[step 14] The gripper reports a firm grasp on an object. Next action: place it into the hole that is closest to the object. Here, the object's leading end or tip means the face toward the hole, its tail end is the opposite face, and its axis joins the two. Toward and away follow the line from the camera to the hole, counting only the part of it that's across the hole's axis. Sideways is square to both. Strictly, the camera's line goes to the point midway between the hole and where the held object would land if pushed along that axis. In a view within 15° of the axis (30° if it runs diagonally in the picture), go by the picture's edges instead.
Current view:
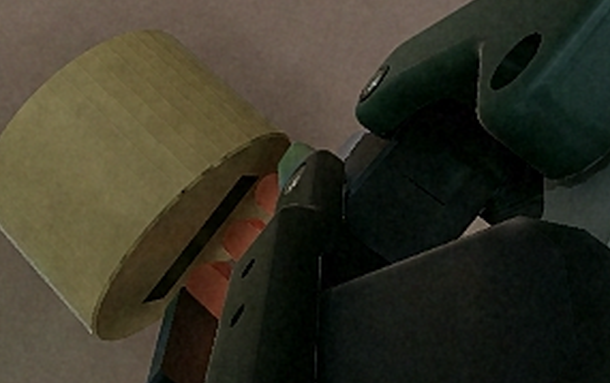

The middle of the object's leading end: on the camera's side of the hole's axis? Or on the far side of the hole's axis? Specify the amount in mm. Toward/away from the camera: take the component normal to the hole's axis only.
far side, 0.1 mm
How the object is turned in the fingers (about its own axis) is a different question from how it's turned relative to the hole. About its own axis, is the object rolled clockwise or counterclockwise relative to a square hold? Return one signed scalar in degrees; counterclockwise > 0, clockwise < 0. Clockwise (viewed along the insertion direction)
-0.7
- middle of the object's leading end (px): [232, 225]
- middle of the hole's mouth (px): [201, 239]
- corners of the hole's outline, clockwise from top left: [242, 175], [259, 176], [164, 297], [141, 304]
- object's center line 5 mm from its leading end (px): [249, 241]
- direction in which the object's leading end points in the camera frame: [-0.72, -0.59, 0.36]
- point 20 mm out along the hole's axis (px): [270, 307]
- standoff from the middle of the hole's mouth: 2.7 mm
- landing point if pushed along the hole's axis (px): [223, 216]
